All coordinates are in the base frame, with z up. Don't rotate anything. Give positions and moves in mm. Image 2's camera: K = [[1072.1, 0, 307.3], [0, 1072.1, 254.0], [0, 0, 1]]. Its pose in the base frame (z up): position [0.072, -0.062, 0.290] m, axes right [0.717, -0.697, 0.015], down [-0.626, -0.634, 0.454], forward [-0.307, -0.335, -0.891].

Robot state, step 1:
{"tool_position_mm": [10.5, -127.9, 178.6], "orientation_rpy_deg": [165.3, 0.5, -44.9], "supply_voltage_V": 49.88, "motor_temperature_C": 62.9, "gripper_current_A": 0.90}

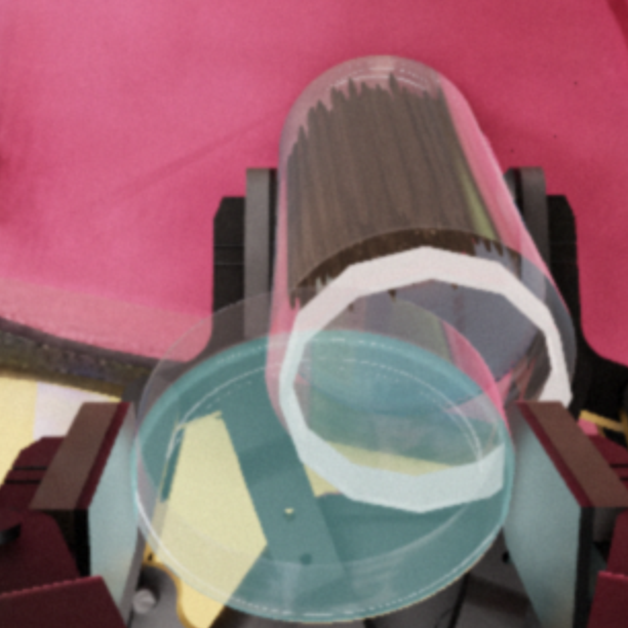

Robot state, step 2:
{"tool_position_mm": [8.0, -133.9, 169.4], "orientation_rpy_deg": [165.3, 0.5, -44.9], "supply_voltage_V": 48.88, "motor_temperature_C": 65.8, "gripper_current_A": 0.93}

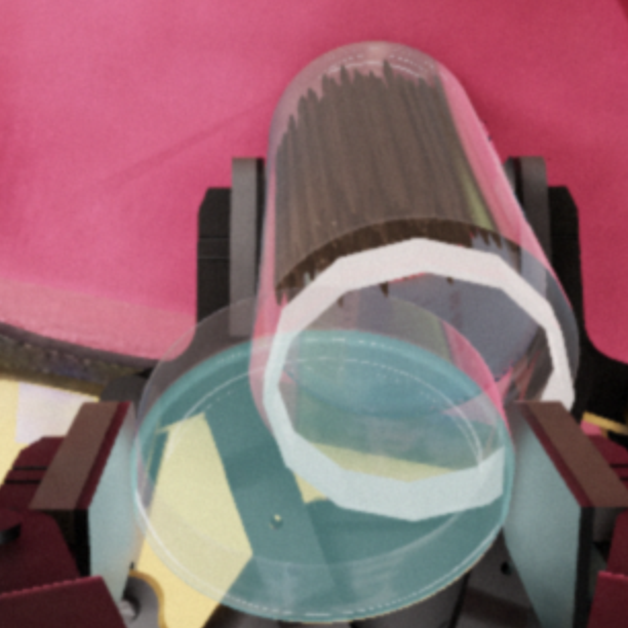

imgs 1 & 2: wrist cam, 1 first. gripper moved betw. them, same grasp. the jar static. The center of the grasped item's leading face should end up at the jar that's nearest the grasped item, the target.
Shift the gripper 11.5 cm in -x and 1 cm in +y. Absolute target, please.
[-107.0, -123.9, 169.4]

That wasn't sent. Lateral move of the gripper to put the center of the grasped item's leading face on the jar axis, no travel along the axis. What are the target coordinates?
[19.9, -144.1, 169.4]

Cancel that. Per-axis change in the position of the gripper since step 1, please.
[-2.5, -6.0, -9.2]
